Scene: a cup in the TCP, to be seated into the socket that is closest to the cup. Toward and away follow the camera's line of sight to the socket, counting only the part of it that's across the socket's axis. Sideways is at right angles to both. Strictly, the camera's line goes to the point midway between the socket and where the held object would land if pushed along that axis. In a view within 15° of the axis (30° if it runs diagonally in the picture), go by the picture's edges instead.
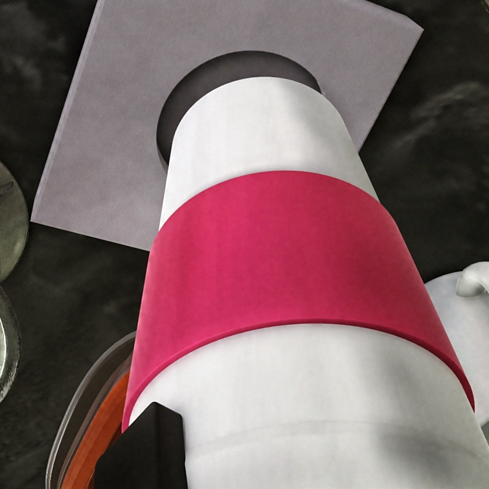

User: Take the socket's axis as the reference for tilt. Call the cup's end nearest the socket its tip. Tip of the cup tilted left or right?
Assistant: Right
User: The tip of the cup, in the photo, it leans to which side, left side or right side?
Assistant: right
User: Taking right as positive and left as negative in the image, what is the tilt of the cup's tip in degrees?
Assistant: 8.3°
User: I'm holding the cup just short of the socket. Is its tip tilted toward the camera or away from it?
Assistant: Toward the camera.
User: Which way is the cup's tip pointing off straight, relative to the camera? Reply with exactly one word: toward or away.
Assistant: toward
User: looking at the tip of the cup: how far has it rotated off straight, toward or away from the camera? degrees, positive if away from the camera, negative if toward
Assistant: -6.0°
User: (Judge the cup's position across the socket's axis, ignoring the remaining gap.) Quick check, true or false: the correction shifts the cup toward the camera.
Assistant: False
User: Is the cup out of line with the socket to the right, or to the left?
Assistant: right
